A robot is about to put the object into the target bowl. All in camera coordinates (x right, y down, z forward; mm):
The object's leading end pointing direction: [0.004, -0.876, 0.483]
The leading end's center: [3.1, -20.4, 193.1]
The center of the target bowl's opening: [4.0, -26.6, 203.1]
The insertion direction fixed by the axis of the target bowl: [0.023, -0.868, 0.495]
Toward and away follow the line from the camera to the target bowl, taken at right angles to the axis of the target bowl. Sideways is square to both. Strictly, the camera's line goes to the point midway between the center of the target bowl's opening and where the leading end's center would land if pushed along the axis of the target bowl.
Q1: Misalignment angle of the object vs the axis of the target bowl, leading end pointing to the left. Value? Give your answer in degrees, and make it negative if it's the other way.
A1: +1
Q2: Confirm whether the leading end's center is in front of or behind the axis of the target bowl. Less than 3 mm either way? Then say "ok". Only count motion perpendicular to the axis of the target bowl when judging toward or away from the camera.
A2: in front
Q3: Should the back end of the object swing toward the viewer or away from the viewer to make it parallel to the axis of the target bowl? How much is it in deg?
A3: toward, 1 deg
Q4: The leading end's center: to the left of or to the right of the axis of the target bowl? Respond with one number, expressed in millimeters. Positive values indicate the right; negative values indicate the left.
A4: -1
